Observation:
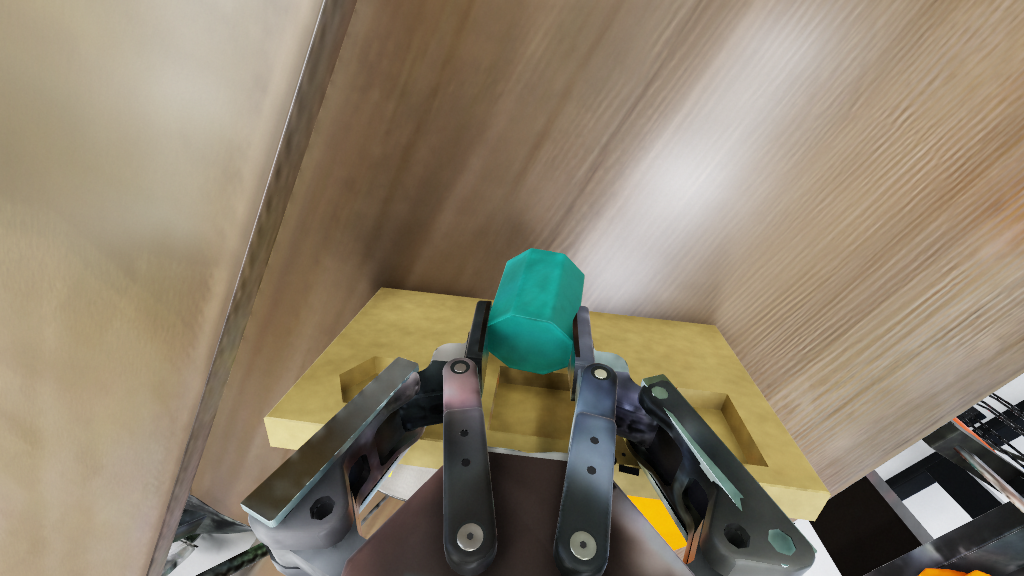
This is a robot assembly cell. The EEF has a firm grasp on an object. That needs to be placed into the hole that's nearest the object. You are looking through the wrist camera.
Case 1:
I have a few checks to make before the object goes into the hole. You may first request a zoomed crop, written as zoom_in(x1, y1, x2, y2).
zoom_in(360, 190, 700, 530)
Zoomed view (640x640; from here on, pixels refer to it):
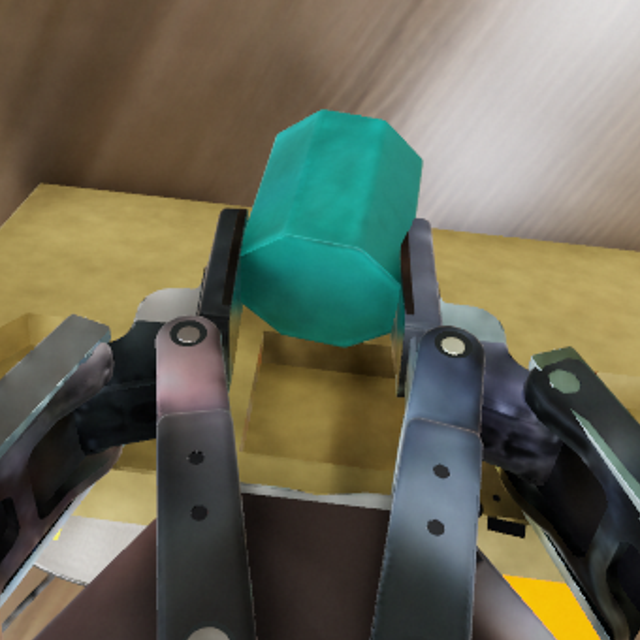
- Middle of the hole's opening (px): [333, 395]
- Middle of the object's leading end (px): [327, 274]
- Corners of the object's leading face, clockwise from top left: [307, 210], [373, 223], [351, 349], [275, 334]
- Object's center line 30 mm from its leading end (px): [338, 195]
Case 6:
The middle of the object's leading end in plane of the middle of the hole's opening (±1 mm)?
No
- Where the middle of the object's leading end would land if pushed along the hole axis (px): [320, 339]
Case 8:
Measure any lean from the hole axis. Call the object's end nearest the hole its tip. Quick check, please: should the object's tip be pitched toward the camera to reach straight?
Yes
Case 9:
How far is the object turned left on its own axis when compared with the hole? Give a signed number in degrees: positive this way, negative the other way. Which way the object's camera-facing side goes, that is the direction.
5
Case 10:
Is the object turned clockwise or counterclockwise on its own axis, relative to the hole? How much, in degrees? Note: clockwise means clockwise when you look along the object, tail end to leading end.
Clockwise, 5 deg
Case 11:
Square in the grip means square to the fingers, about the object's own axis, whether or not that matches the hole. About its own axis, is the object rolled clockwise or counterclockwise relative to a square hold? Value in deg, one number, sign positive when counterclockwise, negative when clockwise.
-8
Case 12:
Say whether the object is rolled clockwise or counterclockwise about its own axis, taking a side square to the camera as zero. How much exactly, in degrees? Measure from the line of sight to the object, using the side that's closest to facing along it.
Clockwise, 4 deg
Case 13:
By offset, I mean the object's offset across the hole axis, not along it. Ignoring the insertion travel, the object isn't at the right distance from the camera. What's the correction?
Bring it closer to the camera.
